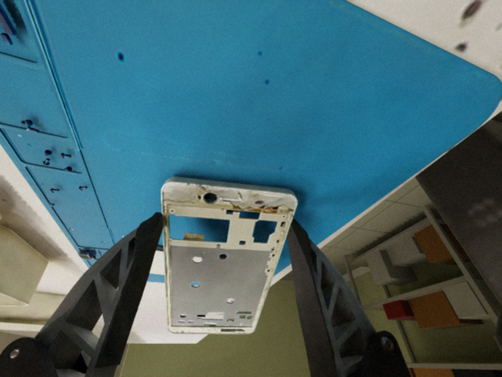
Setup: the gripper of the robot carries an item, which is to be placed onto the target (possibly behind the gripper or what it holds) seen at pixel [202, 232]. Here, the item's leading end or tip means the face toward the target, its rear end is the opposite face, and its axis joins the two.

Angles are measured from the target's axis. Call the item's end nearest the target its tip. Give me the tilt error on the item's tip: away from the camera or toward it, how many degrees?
Away from the camera, 21°

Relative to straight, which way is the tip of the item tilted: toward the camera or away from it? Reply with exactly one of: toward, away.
away

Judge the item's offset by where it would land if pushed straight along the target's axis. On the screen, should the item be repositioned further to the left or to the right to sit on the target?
It should be repositioned further to the left.

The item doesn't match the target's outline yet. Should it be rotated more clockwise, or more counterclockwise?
It should be rotated more clockwise.

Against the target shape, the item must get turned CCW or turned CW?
CW
